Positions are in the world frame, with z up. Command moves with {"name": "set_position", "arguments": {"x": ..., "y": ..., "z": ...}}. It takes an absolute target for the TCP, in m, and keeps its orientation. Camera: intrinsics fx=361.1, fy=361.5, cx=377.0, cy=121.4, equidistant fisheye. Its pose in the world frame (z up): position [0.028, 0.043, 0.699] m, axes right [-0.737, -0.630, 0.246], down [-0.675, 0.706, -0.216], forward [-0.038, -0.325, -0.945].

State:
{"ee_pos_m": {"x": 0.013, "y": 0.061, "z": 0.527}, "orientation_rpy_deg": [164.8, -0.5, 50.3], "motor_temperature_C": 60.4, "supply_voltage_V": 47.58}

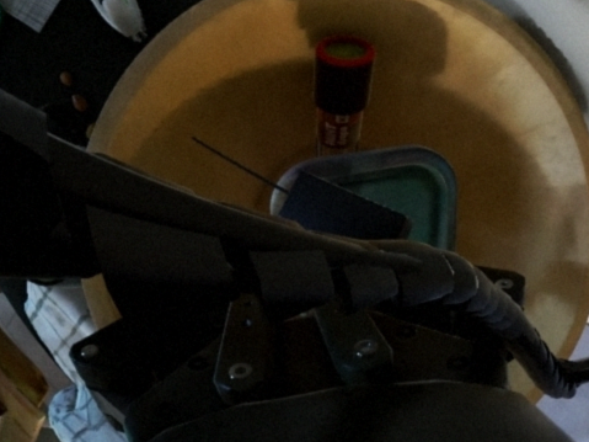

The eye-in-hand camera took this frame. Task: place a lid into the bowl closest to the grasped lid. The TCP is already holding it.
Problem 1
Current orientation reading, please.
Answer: [164.8, -0.5, 50.3]
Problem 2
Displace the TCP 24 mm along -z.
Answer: {"name": "set_position", "arguments": {"x": 0.013, "y": 0.061, "z": 0.503}}
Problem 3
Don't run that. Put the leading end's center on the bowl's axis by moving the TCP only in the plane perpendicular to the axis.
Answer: {"name": "set_position", "arguments": {"x": 0.010, "y": 0.059, "z": 0.527}}
